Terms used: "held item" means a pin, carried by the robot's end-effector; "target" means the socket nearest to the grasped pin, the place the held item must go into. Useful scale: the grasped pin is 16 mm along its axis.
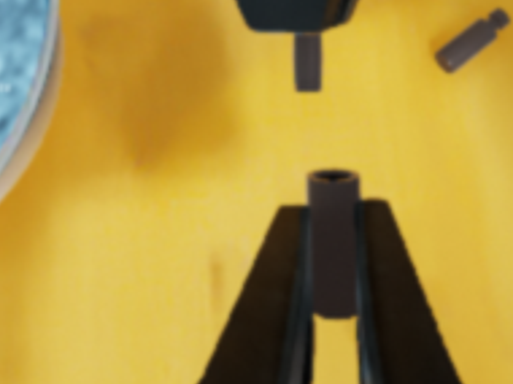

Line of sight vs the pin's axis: 84°
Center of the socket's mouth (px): (333, 175)
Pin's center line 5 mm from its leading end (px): (307, 61)
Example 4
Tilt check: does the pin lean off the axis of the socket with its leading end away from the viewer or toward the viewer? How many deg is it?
0°
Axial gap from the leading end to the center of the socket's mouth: 12.3 mm
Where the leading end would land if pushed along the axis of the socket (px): (309, 164)
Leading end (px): (308, 90)
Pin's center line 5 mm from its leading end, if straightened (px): (307, 61)
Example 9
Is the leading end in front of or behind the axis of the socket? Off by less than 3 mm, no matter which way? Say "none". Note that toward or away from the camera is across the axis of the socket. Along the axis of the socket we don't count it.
Behind
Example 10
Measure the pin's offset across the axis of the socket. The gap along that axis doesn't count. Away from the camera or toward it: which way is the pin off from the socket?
away
